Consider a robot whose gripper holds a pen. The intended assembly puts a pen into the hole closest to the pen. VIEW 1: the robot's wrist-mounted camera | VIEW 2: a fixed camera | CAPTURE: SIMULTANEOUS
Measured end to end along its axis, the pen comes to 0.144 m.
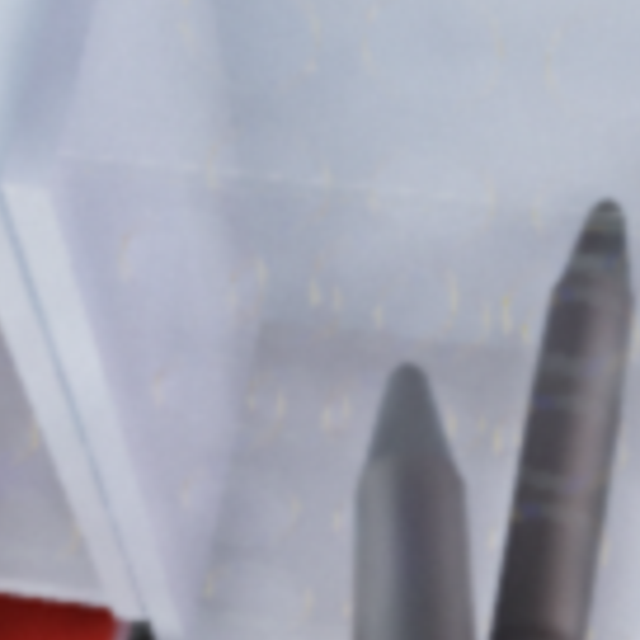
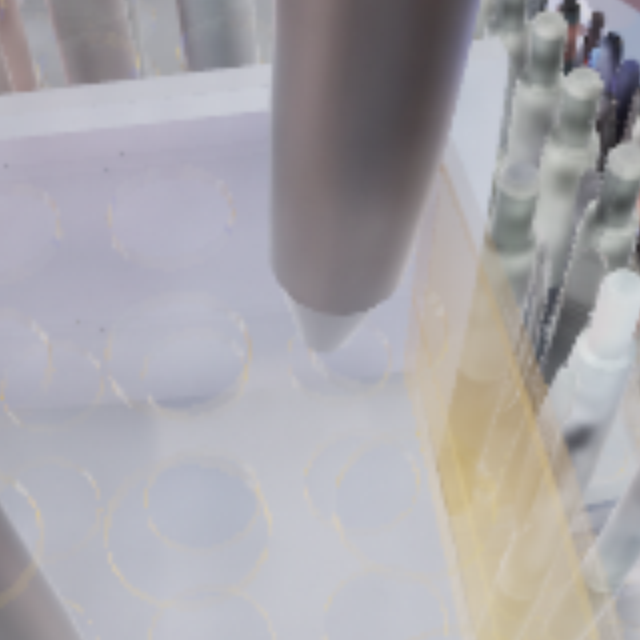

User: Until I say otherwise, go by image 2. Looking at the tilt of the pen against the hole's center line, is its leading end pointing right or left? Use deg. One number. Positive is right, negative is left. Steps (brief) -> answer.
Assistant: Leading end at (323, 338)
30 mm back along its center line: (363, 96)
If it were straight, that would be at (333, 37)
The difference has a component of 33.8 px right
At about 16.7 px/mm, that's 33.8 / 16.7 = 2.0 mm
Its back end leans asin(2.0 / 30) = 4° that way, so its leading end points left
So: -4
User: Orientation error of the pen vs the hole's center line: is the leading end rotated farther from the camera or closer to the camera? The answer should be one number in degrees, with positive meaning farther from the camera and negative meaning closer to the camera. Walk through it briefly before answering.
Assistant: Leading end at (323, 338)
30 mm back along its center line: (363, 96)
If it were straight, that would be at (333, 37)
The difference has a component of 50.3 px closer to the camera
At about 10.01 px/mm, that's 50.3 / 10.01 = 5.0 mm
Its back end leans asin(5.0 / 30) = 10° that way, so its leading end points farther from the camera
So: 10
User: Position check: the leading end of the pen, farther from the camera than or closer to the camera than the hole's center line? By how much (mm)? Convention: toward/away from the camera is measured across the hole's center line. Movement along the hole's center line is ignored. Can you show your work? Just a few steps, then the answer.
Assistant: Image 2: leading end at (323, 338), hole at (378, 324)
Image 1: leading end at (407, 371), hole at (381, 303)
Let g be the gap along the axis, d the offset away from image 2's camera, and s the offset to the right in image 2
s ≈ -4.5 mm
In image 2 it looks -1.6 mm out along the axis: 0.62 g + 0.78 d + 0.03 s = -1.6
In image 1 it looks 3.5 mm across the axis (right is positive): -1.0 d + 0.06 s = 3.5
Solving: g = 2.4 mm, d = -3.8 mm
So: closer, 3.8 mm
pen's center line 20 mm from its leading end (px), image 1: (412, 559)
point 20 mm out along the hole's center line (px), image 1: (343, 495)
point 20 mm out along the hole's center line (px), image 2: (395, 152)
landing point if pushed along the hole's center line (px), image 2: (322, 355)
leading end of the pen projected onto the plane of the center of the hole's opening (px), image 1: (411, 349)
